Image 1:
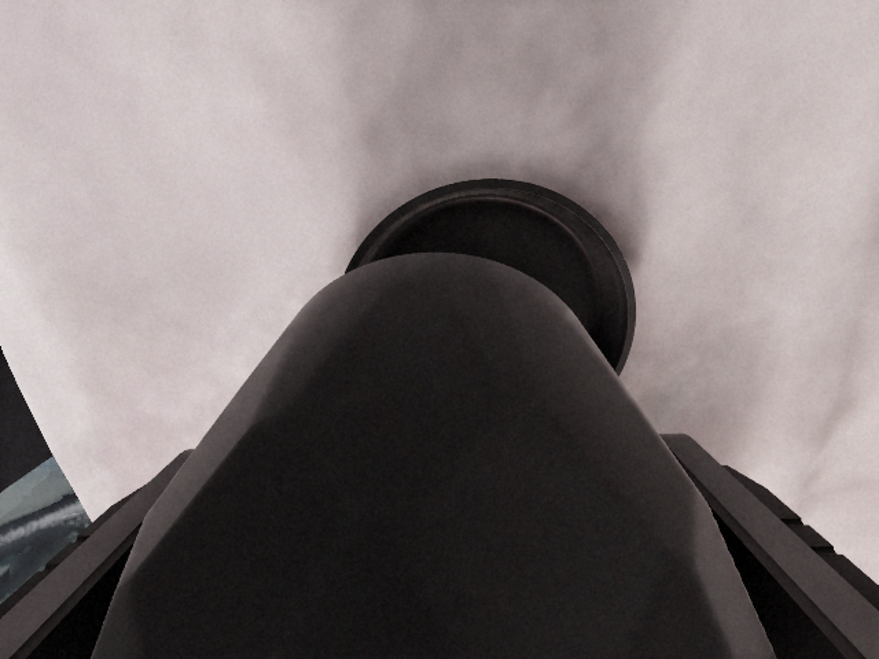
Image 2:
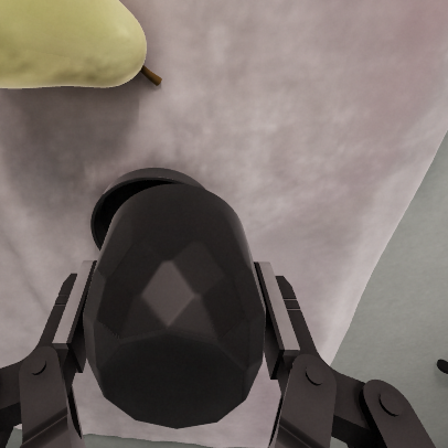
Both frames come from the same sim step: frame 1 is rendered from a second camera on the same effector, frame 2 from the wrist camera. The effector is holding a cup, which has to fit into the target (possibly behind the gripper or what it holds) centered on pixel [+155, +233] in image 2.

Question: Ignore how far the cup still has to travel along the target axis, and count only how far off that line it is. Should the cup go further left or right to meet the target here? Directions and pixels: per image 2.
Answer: left
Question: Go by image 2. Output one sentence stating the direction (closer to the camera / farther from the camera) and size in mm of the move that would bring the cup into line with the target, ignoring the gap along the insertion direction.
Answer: Move it 10 mm farther from the camera.
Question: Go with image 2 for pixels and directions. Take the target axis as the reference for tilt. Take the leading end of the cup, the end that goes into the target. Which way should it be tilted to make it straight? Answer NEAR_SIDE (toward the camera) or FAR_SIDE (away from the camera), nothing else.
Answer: NEAR_SIDE
